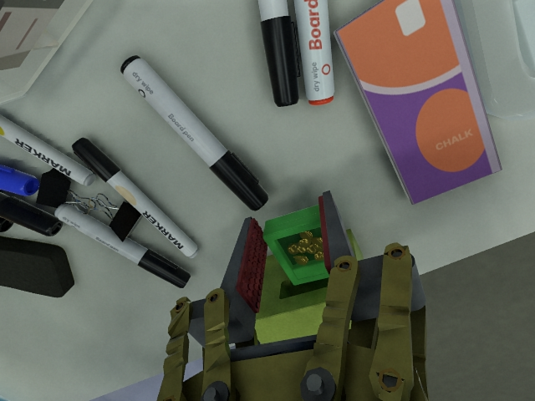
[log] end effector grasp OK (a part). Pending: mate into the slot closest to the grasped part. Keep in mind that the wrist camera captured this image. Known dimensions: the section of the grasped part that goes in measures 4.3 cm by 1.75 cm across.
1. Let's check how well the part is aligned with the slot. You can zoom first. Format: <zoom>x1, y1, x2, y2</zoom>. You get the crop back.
<zoom>260, 200, 400, 340</zoom>
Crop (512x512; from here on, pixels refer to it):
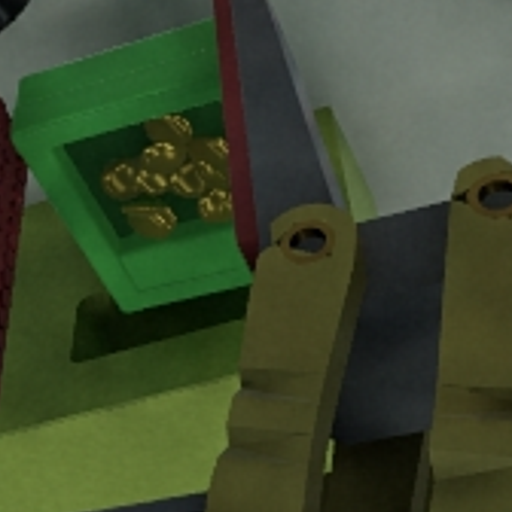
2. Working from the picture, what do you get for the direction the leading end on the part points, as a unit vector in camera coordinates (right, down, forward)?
[0.43, 0.74, 0.52]
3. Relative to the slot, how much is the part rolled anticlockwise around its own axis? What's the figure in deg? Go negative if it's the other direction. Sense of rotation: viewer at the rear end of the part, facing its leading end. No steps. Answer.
-1
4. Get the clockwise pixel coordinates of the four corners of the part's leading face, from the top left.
(123, 251), (320, 202), (333, 270), (123, 317)
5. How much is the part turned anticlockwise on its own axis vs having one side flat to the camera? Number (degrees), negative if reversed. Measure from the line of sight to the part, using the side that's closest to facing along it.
-18
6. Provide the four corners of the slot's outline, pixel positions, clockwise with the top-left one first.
(77, 299), (270, 242), (276, 309), (69, 365)
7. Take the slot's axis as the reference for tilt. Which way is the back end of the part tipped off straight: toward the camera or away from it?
The back end is tipped toward the camera.
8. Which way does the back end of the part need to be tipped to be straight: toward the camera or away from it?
The back end needs to be tipped away from the camera.
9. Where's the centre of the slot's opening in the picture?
(170, 303)
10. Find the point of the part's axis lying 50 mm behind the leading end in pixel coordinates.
(128, 88)
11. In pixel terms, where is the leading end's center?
(222, 260)
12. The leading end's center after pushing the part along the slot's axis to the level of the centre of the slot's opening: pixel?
(226, 268)
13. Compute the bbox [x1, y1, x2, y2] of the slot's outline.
[69, 242, 276, 365]
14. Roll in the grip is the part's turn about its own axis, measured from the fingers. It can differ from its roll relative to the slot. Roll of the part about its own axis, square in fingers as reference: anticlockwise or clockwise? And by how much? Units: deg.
0°
